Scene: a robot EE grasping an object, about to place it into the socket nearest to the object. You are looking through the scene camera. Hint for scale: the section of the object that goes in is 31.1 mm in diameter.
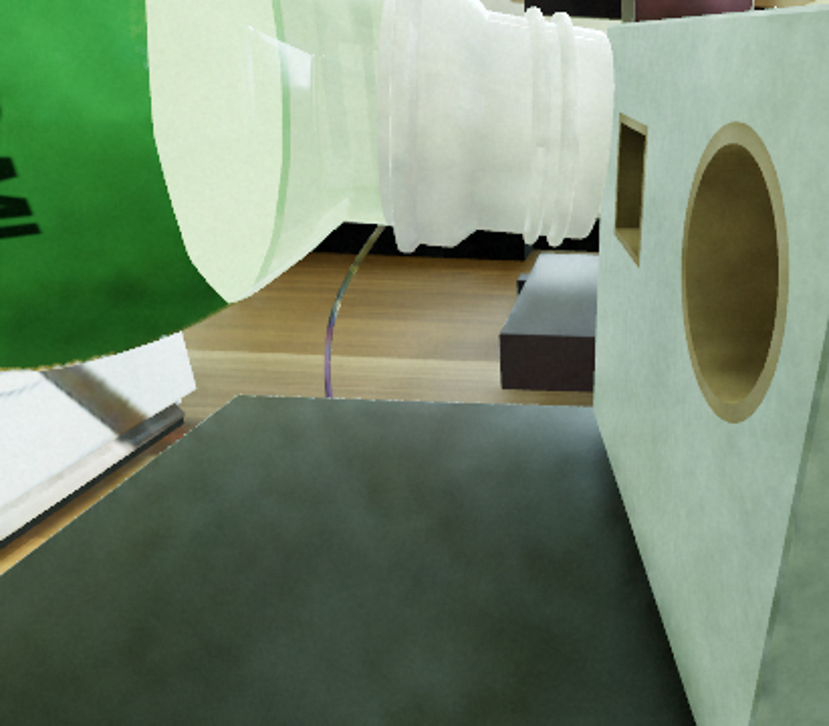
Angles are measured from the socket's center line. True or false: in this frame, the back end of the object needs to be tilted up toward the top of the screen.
False
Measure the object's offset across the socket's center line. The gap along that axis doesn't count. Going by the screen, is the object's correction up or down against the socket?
The correction is down on the screen.
